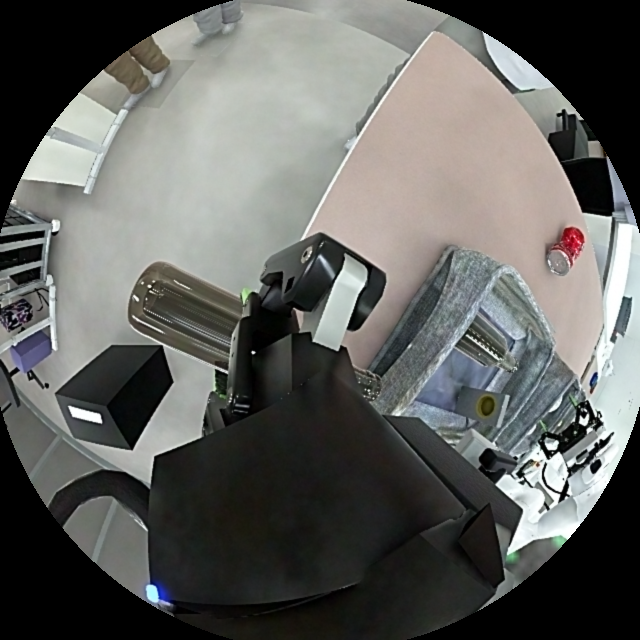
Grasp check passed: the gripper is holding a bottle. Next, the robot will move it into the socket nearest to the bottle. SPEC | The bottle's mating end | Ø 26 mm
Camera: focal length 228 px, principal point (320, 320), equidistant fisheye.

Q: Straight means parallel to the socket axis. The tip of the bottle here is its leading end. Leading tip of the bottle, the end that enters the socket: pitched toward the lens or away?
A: Away
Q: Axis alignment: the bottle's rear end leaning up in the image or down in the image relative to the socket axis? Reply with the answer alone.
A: up
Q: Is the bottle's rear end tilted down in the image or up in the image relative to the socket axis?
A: up
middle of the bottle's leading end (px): (373, 388)
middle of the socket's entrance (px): (486, 406)
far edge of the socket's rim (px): (478, 404)
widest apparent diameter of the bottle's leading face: 29 px
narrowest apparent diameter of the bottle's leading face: 18 px
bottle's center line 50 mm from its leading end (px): (324, 371)
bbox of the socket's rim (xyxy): [477, 395, 494, 416]
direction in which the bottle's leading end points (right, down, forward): [0.85, 0.40, 0.33]
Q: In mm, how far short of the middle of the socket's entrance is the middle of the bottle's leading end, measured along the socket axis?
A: Unclear at this size: probably 193 to 230 mm. A closer look would help.
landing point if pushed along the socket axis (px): (484, 411)
